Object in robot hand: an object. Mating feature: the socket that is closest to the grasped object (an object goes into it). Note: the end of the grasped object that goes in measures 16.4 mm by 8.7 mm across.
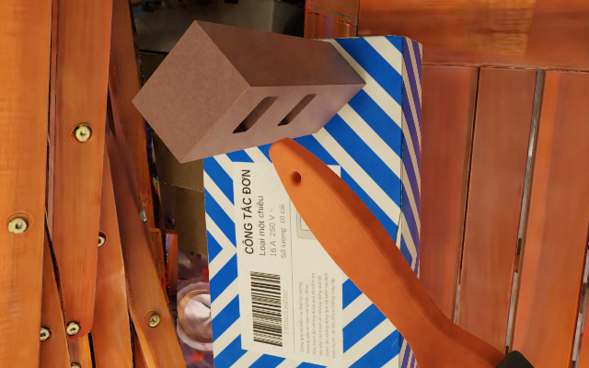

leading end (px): [276, 142]
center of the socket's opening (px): [255, 114]
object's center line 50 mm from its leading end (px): [362, 249]
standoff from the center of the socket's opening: 14 mm
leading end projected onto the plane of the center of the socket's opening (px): [253, 115]

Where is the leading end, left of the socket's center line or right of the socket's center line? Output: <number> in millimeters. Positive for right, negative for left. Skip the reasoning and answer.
-1

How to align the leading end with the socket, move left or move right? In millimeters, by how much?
right, 1 mm

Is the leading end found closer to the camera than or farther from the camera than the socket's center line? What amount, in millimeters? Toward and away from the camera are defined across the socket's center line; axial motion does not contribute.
closer, 2 mm

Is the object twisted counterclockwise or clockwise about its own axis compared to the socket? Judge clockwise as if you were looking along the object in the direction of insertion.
counterclockwise

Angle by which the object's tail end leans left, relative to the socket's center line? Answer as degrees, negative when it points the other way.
1

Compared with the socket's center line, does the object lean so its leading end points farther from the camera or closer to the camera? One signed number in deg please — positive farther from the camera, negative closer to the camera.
0
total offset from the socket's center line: 2 mm
